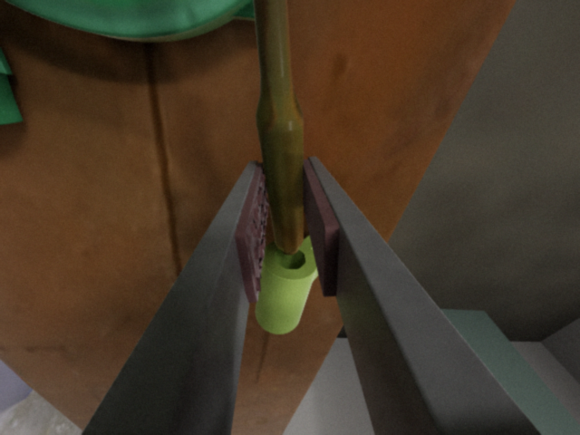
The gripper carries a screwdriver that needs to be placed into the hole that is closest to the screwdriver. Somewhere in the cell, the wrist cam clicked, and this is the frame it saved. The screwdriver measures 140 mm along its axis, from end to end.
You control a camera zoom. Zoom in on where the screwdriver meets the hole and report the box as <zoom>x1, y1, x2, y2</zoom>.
<zoom>250, 150, 390, 290</zoom>
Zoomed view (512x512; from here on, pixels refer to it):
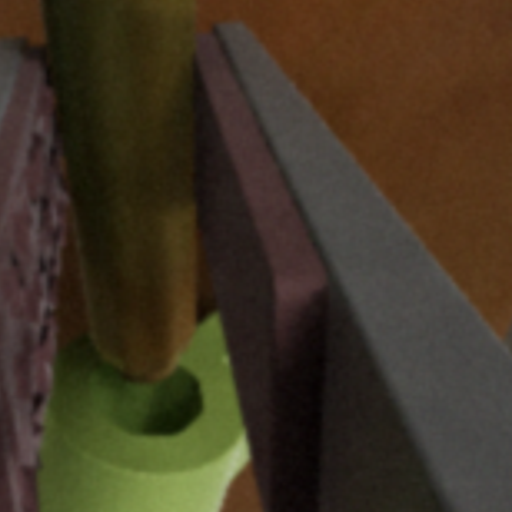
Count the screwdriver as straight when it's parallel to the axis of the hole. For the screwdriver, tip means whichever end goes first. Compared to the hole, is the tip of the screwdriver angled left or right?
Right.
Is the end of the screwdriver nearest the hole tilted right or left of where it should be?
right
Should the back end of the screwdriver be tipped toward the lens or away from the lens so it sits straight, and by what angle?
Away from the lens, 10°
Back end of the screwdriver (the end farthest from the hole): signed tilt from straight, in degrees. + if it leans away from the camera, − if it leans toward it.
-10°
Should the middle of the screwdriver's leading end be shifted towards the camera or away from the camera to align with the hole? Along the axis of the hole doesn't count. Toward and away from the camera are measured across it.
Towards
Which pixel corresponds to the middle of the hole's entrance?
[146, 392]
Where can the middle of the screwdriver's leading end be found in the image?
[145, 362]
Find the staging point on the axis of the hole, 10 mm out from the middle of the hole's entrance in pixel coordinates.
[158, 340]
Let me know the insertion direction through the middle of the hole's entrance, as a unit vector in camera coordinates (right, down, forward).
[-0.16, 0.81, 0.57]
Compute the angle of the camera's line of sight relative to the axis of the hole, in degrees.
45 deg
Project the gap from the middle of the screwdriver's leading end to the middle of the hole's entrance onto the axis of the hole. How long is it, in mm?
1.2 mm
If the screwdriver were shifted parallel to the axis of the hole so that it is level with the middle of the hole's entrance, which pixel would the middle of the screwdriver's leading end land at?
[144, 368]
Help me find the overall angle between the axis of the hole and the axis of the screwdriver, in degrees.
14 deg
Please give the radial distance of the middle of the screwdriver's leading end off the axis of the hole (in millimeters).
4.8 mm
